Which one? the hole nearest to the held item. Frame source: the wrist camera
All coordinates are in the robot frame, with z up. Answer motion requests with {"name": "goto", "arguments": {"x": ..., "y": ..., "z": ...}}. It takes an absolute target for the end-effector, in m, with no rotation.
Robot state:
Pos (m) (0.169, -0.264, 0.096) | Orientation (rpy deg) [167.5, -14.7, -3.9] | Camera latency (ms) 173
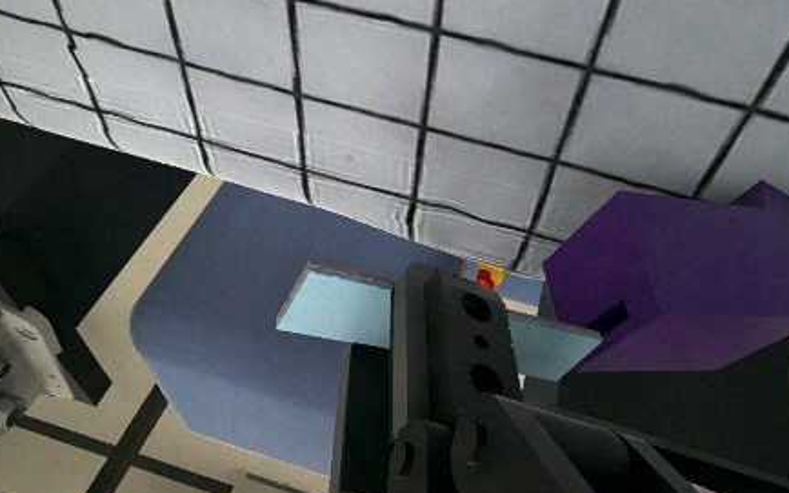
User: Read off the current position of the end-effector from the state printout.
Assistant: (0.169, -0.264, 0.096)
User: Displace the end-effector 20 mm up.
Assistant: {"name": "goto", "arguments": {"x": 0.169, "y": -0.264, "z": 0.116}}
